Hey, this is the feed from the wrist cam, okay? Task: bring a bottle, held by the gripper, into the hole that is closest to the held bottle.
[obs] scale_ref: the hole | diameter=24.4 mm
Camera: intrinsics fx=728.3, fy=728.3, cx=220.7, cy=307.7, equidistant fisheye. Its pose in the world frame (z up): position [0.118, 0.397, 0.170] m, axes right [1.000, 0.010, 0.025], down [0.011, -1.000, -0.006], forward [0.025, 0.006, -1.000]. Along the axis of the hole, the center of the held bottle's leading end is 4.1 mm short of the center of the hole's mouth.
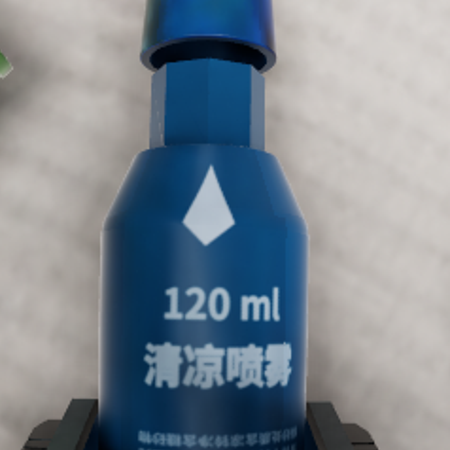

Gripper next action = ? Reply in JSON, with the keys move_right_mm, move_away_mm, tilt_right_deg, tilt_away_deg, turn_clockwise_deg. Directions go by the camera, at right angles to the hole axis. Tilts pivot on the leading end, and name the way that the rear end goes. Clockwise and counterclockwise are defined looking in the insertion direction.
{"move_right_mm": -0.1, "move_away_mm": 1.7, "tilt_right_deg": 0, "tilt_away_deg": -1, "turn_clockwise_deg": 0}
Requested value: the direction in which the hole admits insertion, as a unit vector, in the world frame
[0.00, 1.00, 0.00]
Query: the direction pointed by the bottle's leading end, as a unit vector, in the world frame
[0.01, 1.00, 0.01]
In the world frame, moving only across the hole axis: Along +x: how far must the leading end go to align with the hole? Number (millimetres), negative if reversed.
-0.1
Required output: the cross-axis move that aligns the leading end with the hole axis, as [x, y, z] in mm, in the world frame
[-0.1, 0.0, -1.7]
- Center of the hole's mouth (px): (208, 61)
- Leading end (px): (208, 76)
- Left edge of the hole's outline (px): (149, 60)
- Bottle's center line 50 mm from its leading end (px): (203, 316)
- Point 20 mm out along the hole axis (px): (206, 151)
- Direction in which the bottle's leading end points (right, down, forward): [0.02, -1.00, -0.01]
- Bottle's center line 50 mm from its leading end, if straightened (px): (205, 316)
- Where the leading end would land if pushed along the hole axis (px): (208, 58)
